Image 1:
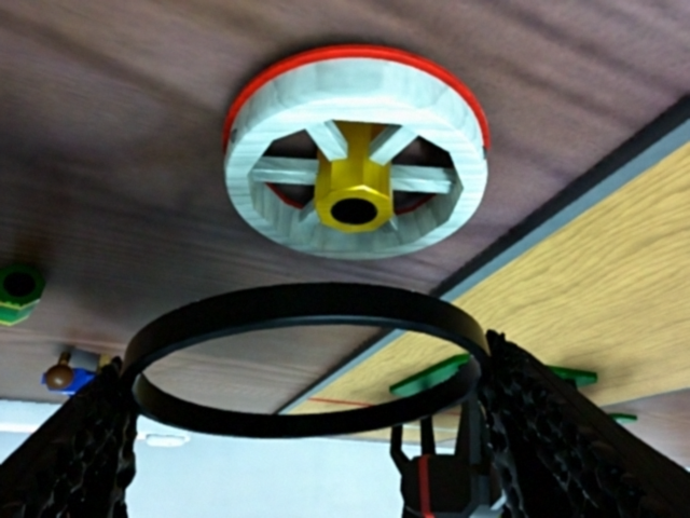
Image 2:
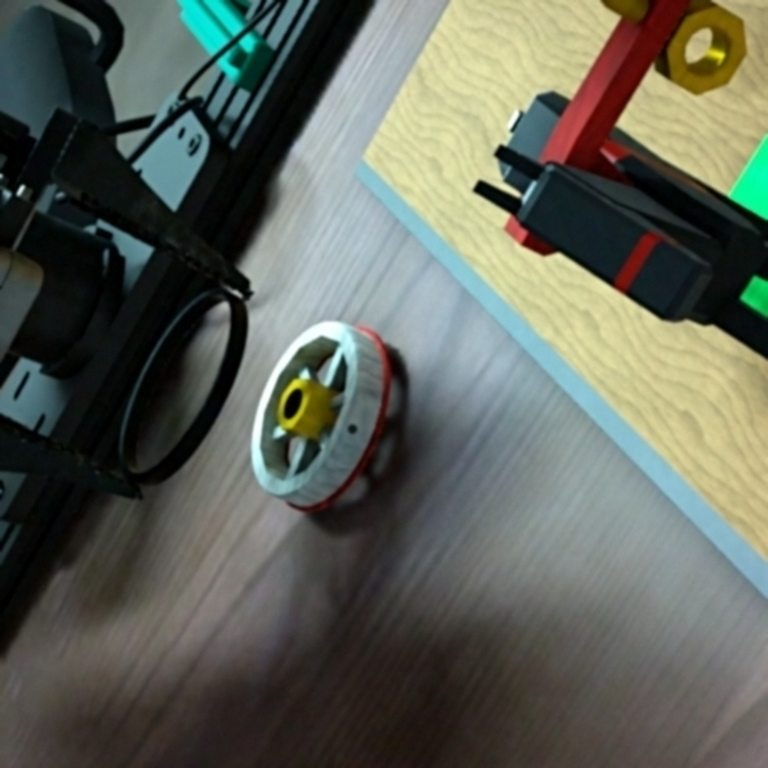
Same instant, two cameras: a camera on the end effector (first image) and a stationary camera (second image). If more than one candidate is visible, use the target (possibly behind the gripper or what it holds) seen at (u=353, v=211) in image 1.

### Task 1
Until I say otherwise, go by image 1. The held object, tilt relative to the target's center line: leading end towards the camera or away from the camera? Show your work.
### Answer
Leading end at (311, 369)
10 mm back along its center line: (313, 418)
If it were straight, that would be at (308, 419)
The difference has a component of 0.8 px towards the camera
At about 0.88 px/mm, that's 0.8 / 0.88 = 0.9 mm
Its rear end leans asin(0.9 / 10) = 5° that way, so its leading end points away from the camera
Answer: away
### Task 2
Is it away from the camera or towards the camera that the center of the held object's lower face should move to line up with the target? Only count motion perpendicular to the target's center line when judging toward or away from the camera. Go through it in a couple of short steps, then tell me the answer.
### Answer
Image 1: leading end at (311, 369), target at (353, 211)
Image 2: leading end at (189, 389), target at (292, 403)
Let g be the gap along the axis, d the offset away from image 1's camera, and s the offset to the right in image 1
s ≈ -8.2 mm
In image 1 it looks 33.2 mm out along the axis: 0.82 g + 0.58 d + 0.03 s = 33.2
In image 2 it looks 34.3 mm out along the axis: 0.88 g - 0.47 d = 34.3
Solving: g = 39.8 mm, d = 1.5 mm
Answer: towards
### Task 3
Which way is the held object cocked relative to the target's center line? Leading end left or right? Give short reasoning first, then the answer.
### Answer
Leading end at (311, 369)
10 mm back along its center line: (313, 418)
If it were straight, that would be at (308, 419)
The difference has a component of 4.8 px right
At about 5.02 px/mm, that's 4.8 / 5.02 = 1.0 mm
Its rear end leans asin(1.0 / 10) = 6° that way, so its leading end points left
Answer: left
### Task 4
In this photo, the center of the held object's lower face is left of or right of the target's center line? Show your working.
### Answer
Leading end at (311, 369), target at (353, 211)
Gap along the axis ≈ 39.8 mm
Pushed straight on, it lands at (321, 213)
Its miss has a component of 32.4 px left
Scale that way ≈ 3.95 px/mm
Offset = 32.4 / 3.95 = 8.2 mm
Answer: left
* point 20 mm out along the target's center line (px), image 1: (352, 283)
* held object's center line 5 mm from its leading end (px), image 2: (177, 383)
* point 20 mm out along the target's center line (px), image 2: (245, 385)
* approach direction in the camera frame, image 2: [0.80, 0.32, 0.51]
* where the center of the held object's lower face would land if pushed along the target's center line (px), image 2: (286, 426)
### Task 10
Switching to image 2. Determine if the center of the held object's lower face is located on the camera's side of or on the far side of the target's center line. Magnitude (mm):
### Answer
1.6 mm to the camera's side
